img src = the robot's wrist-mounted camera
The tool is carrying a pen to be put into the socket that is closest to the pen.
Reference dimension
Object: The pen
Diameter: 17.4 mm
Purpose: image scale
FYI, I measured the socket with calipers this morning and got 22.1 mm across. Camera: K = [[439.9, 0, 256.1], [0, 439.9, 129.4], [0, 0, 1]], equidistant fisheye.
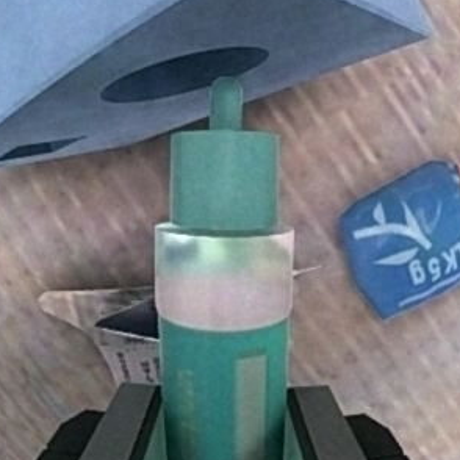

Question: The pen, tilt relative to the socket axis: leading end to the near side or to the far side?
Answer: Far side

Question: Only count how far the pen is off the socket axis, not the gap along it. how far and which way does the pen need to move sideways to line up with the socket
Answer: 5.2 mm left

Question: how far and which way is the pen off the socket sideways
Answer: 5.2 mm right
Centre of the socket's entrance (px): (185, 77)
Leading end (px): (226, 76)
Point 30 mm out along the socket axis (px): (247, 302)
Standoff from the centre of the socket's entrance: 0.0011 m
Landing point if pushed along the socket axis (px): (224, 67)
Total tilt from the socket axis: 16°
